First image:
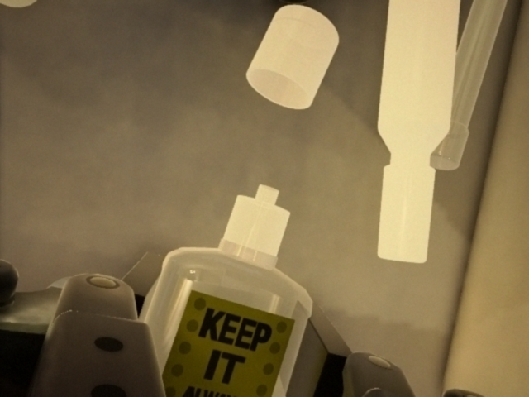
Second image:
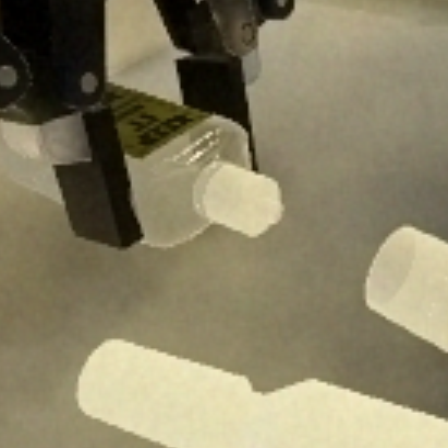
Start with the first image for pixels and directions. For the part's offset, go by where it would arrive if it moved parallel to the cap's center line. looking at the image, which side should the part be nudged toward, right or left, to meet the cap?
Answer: left
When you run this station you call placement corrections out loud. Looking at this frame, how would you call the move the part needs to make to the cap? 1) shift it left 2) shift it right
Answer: 1
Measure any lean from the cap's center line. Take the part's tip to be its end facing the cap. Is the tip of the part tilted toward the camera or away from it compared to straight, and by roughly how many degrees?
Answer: Toward the camera, 1.6°
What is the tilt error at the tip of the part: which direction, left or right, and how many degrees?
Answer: Left, 6.1°
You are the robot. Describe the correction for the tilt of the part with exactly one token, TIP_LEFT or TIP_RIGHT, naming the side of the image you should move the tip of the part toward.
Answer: TIP_RIGHT
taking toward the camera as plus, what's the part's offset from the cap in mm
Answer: +6.2 mm
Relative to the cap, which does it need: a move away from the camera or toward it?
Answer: away
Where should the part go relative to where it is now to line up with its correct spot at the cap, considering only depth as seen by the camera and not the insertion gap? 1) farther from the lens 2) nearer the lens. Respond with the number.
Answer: 1
